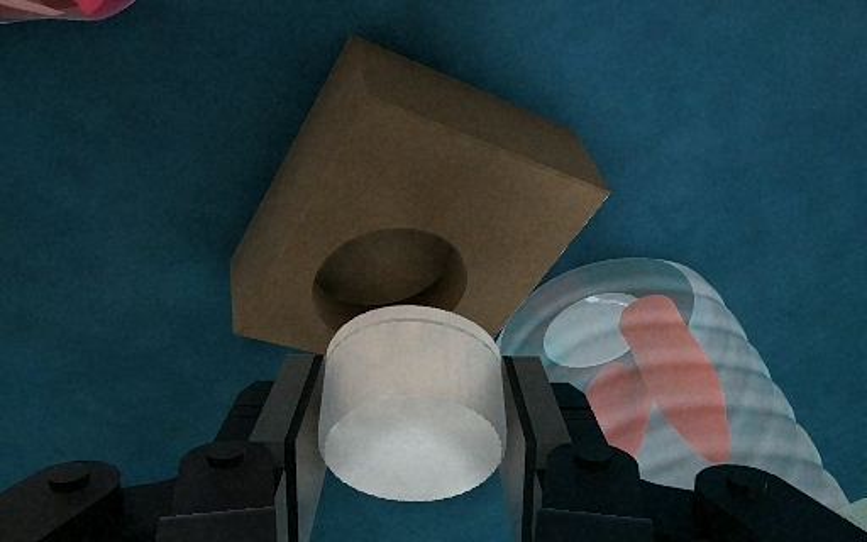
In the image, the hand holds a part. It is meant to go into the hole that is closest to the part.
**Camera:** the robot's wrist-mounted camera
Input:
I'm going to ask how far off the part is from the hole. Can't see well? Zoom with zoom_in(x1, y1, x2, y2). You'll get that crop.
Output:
zoom_in(180, 70, 570, 460)
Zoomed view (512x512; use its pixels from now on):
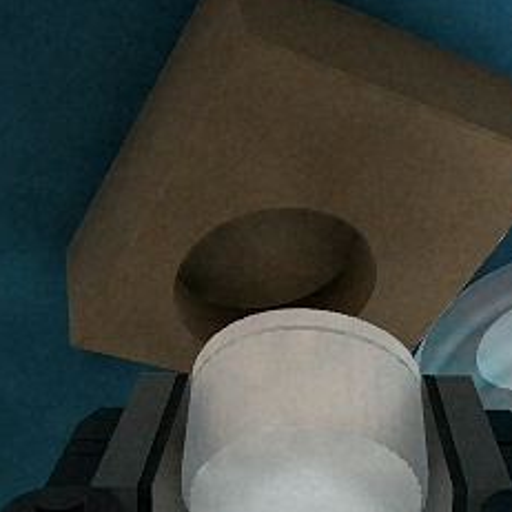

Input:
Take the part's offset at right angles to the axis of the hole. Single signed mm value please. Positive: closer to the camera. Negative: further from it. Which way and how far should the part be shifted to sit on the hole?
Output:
-5.6

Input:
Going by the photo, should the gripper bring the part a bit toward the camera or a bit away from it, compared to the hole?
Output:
A bit away from the camera, 5.6 mm.

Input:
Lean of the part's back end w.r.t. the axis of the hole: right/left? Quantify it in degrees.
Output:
left, 11°

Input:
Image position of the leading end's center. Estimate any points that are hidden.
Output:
(306, 383)

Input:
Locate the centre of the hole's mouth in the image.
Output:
(276, 286)

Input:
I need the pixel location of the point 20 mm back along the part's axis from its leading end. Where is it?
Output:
(305, 499)

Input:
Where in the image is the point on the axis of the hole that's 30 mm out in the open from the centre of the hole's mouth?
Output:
(312, 427)

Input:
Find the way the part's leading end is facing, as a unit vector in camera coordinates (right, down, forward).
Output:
[-0.01, -0.67, 0.74]

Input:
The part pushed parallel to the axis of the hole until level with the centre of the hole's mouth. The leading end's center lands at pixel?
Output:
(275, 260)

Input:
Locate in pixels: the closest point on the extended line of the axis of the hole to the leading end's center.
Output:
(307, 409)

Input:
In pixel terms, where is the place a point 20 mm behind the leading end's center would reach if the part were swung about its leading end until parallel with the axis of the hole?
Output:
(335, 497)
